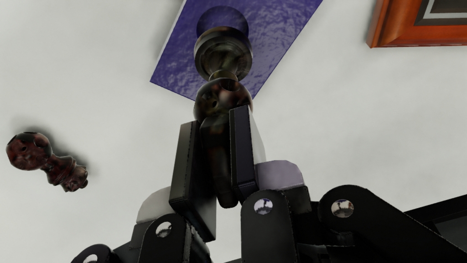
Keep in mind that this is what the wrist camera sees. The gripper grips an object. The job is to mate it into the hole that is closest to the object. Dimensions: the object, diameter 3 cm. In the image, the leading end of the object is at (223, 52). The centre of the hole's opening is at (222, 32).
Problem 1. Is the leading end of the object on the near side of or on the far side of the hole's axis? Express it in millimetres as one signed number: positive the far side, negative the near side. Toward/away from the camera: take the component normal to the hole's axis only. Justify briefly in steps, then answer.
Leading end at (223, 52), hole at (222, 32)
Gap along the axis ≈ 31.2 mm
Pushed straight in, it lands at (222, 28)
Its miss has a component of 3.2 px to the near side
Scale that way ≈ 1.64 px/mm
Offset = 3.2 / 1.64 = 2.0 mm
Answer: -2.0

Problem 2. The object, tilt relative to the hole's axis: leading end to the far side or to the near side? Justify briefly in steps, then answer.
Leading end at (223, 52)
50 mm back along its center line: (223, 117)
If it were straight, that would be at (224, 108)
The difference has a component of 9.2 px to the far side
At about 2.02 px/mm, that's 9.2 / 2.02 = 4.6 mm
Its tail end leans asin(4.6 / 50) = 5° that way, so its leading end points to the near side
Answer: near side

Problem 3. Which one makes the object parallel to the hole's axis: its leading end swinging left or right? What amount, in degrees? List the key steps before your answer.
Leading end at (223, 52)
50 mm back along its center line: (223, 117)
If it were straight, that would be at (224, 108)
The difference has a component of 1.2 px left
At about 2.49 px/mm, that's 1.2 / 2.49 = 0.5 mm
Its tail end leans asin(0.5 / 50) = 1° that way, so its leading end points right
Answer: left, 1 degree

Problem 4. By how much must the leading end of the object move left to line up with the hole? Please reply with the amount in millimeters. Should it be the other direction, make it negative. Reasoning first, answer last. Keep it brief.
Leading end at (223, 52), hole at (222, 32)
Gap along the axis ≈ 31.2 mm
Pushed straight in, it lands at (222, 28)
Its miss has a component of 0.2 px right
Scale that way ≈ 1.69 px/mm
Offset = 0.2 / 1.69 = 0.1 mm
Answer: 0.1
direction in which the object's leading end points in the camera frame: [-0.03, -0.70, 0.71]
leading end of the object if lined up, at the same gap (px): (223, 55)
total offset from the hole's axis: 2.0 mm
